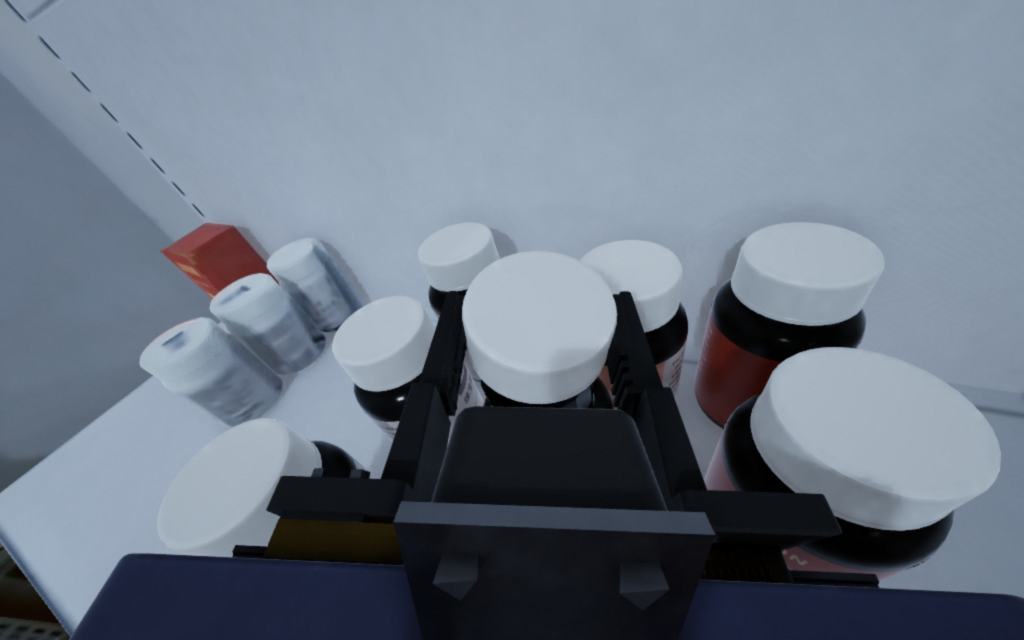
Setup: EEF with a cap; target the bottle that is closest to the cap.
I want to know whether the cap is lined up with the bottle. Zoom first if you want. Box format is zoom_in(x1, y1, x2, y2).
zoom_in(440, 220, 710, 490)
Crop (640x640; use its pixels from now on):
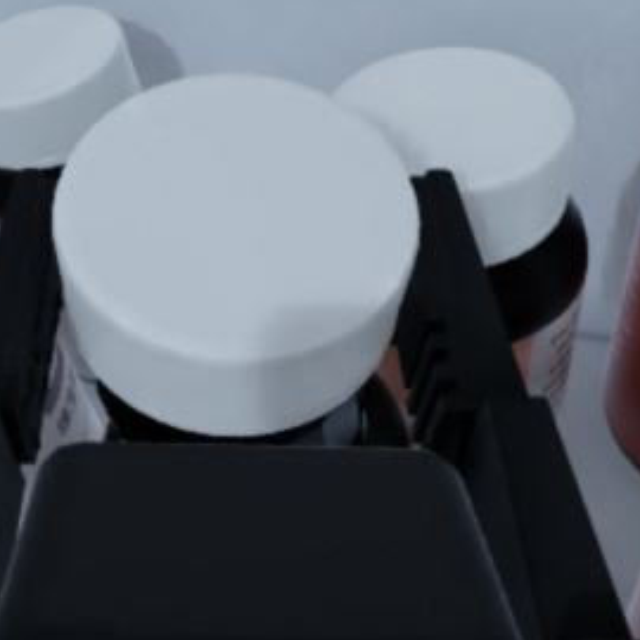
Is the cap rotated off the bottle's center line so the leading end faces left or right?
left
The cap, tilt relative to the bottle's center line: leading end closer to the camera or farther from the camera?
farther
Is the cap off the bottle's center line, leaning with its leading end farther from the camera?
yes
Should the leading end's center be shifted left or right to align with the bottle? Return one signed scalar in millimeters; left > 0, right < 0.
+4
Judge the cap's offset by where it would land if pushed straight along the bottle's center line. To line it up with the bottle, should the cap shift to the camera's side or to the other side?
the other side
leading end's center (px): (229, 279)
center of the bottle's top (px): (221, 353)
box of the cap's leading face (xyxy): [64, 154, 396, 436]
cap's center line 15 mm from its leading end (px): (233, 217)
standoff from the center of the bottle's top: 18 mm
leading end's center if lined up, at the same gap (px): (200, 279)
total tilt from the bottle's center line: 15°
